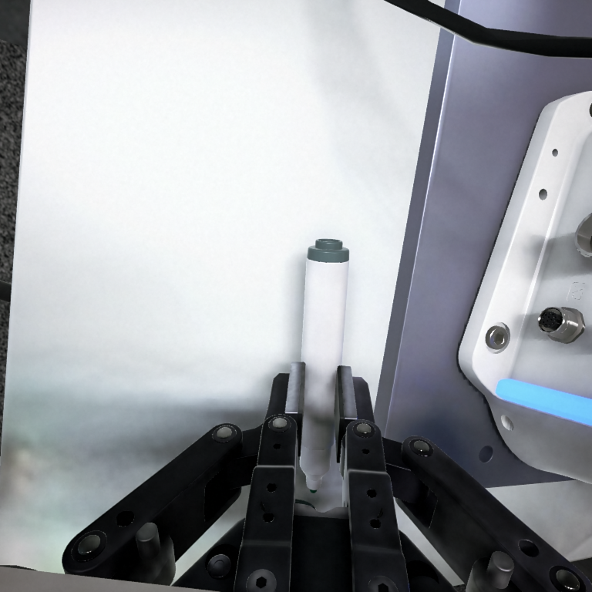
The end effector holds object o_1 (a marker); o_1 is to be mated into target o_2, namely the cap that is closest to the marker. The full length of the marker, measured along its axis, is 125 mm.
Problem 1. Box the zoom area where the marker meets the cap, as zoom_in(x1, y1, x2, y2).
zoom_in(240, 420, 370, 550)
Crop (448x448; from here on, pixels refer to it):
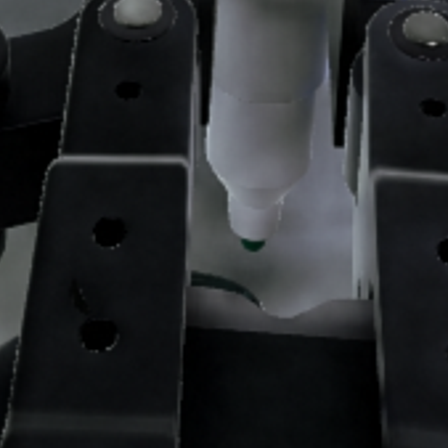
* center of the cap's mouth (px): (207, 306)
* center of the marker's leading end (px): (252, 247)
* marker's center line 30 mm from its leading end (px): (264, 67)
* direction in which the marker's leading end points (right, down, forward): [-0.04, 0.96, 0.27]
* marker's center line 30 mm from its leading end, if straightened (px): (279, 49)
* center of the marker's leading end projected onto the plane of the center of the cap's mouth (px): (243, 312)

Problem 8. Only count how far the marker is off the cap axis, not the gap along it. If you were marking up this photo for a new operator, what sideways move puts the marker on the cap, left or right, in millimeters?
Left, 5 mm

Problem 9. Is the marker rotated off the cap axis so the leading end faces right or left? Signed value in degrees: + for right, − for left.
4

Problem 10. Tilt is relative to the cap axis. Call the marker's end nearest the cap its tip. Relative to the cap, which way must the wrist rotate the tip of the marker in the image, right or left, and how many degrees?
Left, 4 degrees

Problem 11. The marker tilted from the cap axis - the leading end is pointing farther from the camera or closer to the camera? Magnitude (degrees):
farther, 11 degrees

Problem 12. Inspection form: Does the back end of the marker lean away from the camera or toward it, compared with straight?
The back end leans 11° toward the camera.
